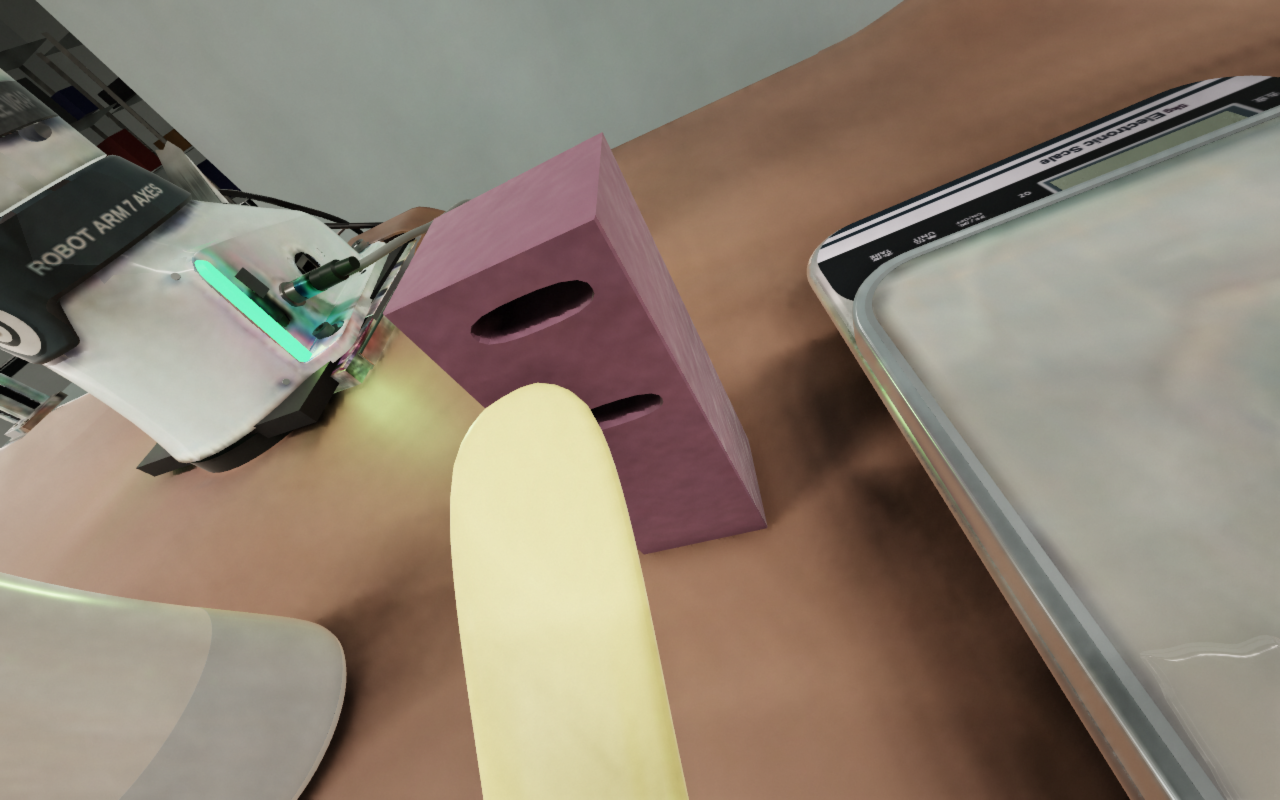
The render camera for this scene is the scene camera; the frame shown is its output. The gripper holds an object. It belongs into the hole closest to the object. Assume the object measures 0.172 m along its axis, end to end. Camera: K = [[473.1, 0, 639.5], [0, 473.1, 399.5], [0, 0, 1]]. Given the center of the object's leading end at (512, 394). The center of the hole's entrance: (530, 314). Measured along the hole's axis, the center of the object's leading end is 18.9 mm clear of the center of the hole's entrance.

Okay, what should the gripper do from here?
Tilt the object's back end 16 degrees left, pivoting on its leading end. Then push it straight in.

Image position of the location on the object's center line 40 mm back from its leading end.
(565, 719)

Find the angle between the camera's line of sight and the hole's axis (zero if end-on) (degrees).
39 degrees

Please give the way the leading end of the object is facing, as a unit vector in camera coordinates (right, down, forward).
[-0.28, -0.77, 0.57]

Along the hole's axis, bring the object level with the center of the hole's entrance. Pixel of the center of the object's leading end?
(530, 312)
